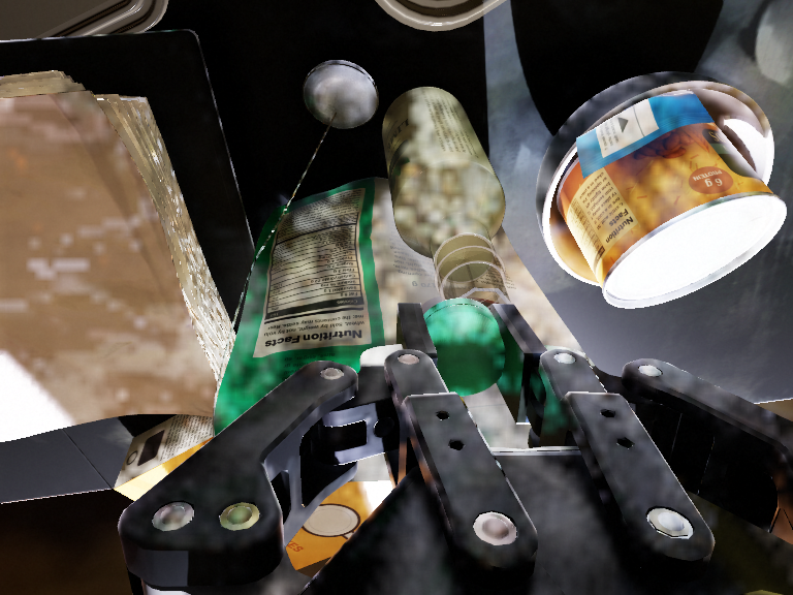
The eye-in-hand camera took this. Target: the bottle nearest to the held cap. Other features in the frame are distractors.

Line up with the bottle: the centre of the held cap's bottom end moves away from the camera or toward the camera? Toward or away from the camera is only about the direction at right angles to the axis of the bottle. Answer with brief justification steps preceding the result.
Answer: Leading end at x=456, y=330, bottle at x=480, y=311
Gap along the axis ≈ 9.5 mm
Pushed straight on, it lands at x=451, y=310
Its miss has a component of 7.8 px toward the camera
Scale that way ≈ 2.23 px/mm
Offset = 7.8 / 2.23 = 3.5 mm
Answer: Away
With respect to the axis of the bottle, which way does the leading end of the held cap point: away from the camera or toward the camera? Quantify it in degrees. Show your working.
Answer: If it were straight, the held cap would be seen about 44° from end-on
It's seen about 39° from end-on
Its tail end leans 44 - 39 = 5° toward the camera, so its leading end points away from the camera
Answer: Away, 5°
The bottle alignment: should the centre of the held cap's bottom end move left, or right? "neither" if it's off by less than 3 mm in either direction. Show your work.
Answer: Leading end at x=456, y=330, bottle at x=480, y=311
Gap along the axis ≈ 9.5 mm
Pushed straight on, it lands at x=451, y=310
Its miss has a component of 27.9 px left
Scale that way ≈ 3.02 px/mm
Offset = 27.9 / 3.02 = 9.2 mm
Answer: Right
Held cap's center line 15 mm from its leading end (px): x=463, y=361
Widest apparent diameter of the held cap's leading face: 79 px
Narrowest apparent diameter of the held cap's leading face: 62 px
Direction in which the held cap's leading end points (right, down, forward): [-0.06, -0.56, 0.83]
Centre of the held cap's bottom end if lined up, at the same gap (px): x=486, y=330
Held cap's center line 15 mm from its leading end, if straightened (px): x=464, y=364
